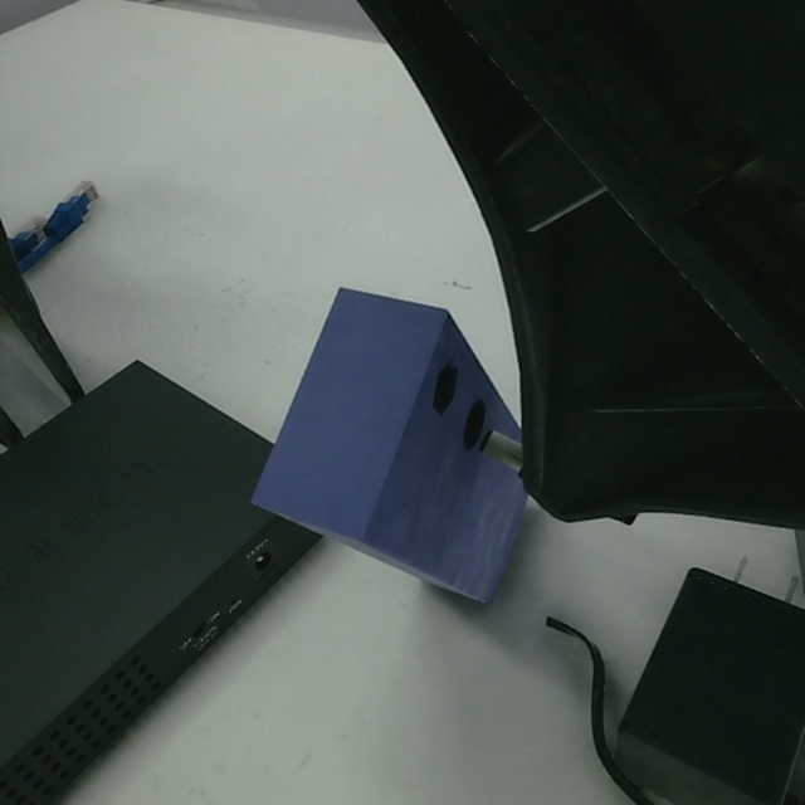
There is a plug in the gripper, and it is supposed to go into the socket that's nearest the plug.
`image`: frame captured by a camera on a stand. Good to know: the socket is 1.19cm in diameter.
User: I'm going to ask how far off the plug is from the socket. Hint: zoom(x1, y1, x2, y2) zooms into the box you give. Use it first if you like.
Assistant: zoom(410, 370, 550, 510)
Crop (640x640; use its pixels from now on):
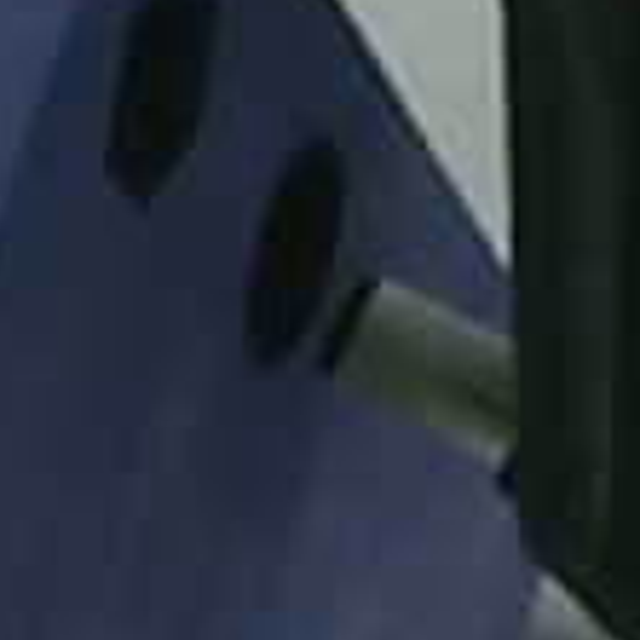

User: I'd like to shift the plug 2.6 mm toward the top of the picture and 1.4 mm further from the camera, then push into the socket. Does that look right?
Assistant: No. Swing the plug's rear end 12° toward the top of the picture and 14° nearer to the camera, pivoting on its leading end. Then make that move, and push it straight in.
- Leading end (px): (339, 319)
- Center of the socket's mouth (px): (296, 252)
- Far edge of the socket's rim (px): (332, 263)
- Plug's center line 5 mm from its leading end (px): (433, 366)
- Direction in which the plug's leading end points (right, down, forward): [-0.88, -0.45, 0.18]
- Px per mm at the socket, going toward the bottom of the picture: 20.4
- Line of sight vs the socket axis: 71°
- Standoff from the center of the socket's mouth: 3.5 mm
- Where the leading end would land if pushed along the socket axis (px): (273, 301)
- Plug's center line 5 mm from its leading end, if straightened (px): (436, 346)
